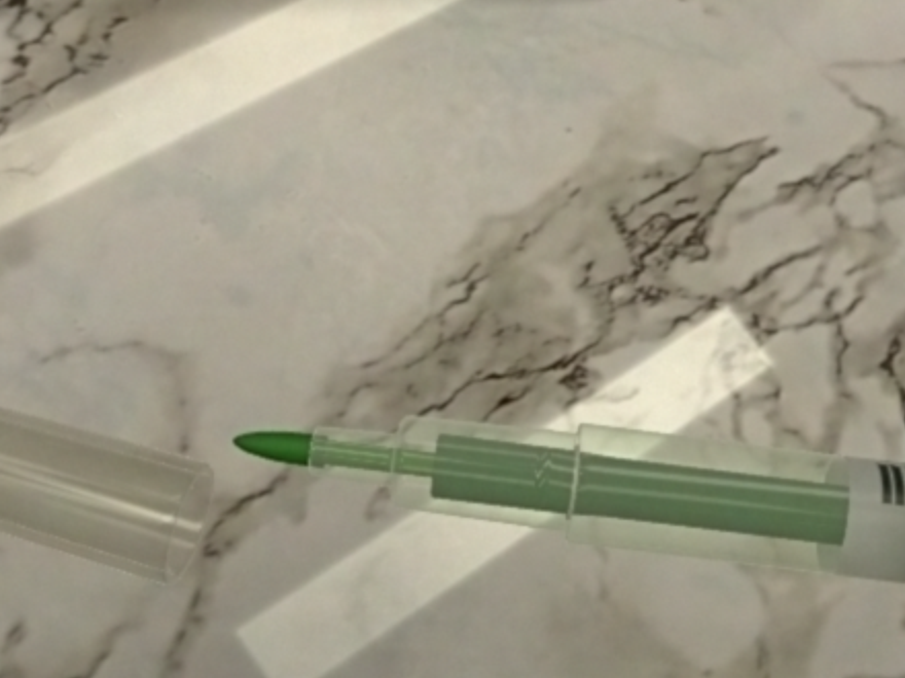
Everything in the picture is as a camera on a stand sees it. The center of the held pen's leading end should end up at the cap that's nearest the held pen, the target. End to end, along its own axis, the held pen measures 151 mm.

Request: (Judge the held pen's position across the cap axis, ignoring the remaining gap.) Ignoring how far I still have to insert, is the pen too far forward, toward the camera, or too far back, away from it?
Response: It's too far forward.

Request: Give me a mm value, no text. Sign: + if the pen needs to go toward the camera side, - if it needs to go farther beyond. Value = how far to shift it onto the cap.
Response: -5

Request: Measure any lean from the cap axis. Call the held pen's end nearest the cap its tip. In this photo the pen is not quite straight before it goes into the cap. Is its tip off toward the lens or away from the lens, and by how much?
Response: Toward the lens, 3°

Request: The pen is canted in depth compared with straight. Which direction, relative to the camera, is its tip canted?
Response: Toward the camera

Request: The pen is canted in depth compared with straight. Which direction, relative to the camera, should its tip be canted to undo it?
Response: Away from the camera

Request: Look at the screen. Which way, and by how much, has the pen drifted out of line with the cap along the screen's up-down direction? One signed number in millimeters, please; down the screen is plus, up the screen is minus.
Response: -7 mm

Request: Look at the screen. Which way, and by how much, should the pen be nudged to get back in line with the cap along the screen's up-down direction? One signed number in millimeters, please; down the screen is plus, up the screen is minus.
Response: +7 mm

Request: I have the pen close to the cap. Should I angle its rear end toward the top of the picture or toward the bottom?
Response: Bottom
